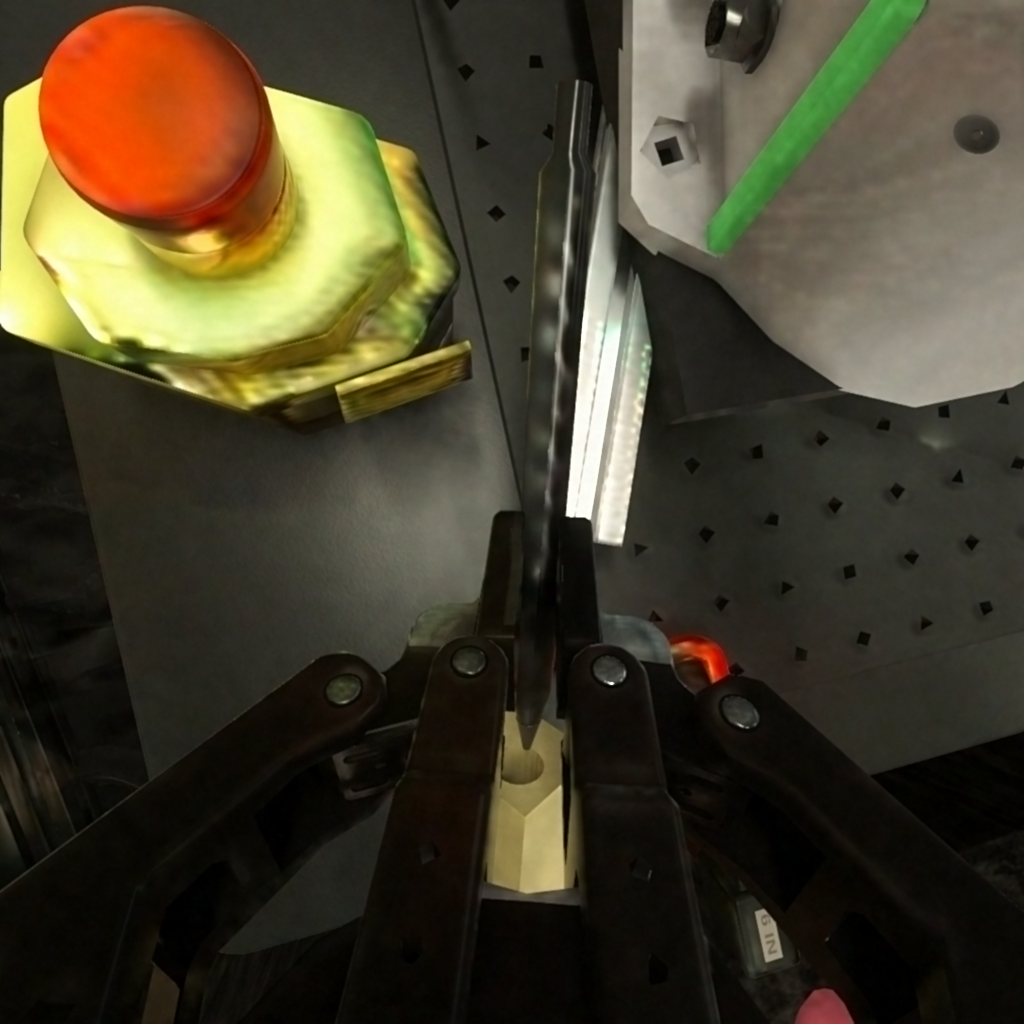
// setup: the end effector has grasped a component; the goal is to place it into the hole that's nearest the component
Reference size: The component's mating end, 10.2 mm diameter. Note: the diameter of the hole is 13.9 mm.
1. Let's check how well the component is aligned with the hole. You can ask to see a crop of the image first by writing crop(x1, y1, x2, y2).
crop(420, 580, 690, 850)
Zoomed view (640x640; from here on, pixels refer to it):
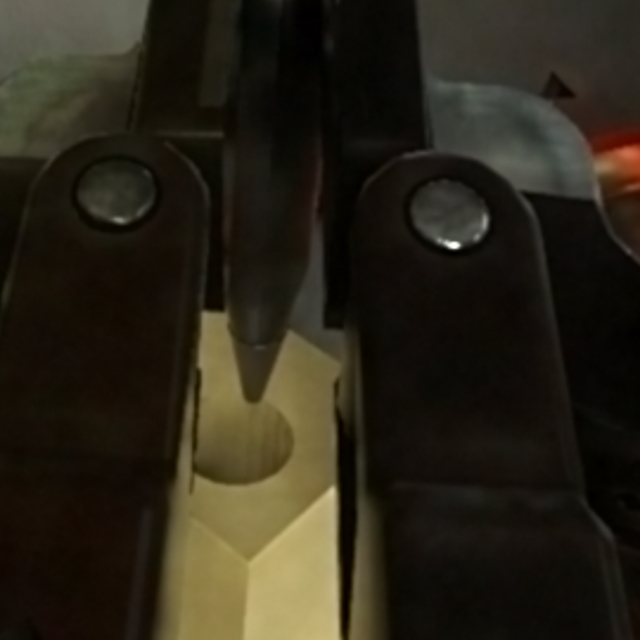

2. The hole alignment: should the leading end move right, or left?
left

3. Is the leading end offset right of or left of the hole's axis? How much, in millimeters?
1.8 mm right

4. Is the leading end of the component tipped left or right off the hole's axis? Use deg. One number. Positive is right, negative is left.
0

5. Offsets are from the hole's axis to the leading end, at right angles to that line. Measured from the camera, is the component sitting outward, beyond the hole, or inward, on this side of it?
Inward

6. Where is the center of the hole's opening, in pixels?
(233, 437)

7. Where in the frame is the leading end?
(252, 396)

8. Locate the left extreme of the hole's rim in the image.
(172, 431)

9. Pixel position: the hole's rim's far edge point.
(236, 392)

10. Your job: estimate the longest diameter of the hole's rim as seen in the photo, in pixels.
122

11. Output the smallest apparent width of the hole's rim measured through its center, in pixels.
93

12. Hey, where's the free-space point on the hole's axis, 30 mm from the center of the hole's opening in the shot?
(248, 221)

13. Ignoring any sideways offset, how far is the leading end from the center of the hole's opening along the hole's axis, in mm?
9.2 mm

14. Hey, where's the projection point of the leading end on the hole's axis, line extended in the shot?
(237, 374)

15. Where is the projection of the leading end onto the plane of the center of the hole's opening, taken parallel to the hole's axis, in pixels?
(247, 459)
